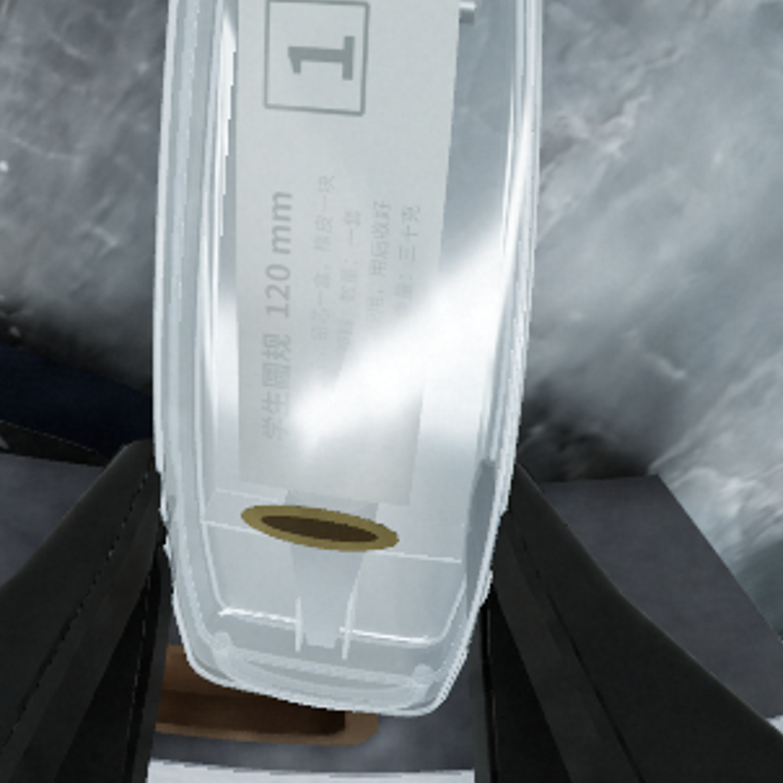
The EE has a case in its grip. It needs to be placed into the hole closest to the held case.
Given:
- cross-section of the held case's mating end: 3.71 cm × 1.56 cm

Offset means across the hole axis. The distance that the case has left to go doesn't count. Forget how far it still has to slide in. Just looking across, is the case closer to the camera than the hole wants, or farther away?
closer

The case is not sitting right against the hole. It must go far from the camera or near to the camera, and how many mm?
Far from the camera, by 1.7 mm.

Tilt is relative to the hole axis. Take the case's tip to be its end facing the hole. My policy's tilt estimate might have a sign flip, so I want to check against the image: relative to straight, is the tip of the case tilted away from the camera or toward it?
The tip is tilted away from the camera.

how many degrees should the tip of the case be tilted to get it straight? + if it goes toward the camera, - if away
+9°

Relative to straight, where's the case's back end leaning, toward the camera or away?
It's leaning toward the camera.

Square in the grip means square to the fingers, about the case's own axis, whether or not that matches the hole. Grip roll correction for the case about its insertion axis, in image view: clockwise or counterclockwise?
counterclockwise

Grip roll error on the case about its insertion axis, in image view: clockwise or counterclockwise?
clockwise

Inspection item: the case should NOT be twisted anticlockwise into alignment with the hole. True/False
False

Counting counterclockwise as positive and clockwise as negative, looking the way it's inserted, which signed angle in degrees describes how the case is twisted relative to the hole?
-10°

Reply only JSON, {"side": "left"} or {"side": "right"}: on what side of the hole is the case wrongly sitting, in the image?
{"side": "right"}

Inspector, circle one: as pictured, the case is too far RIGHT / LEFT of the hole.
Right

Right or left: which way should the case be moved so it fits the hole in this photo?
left
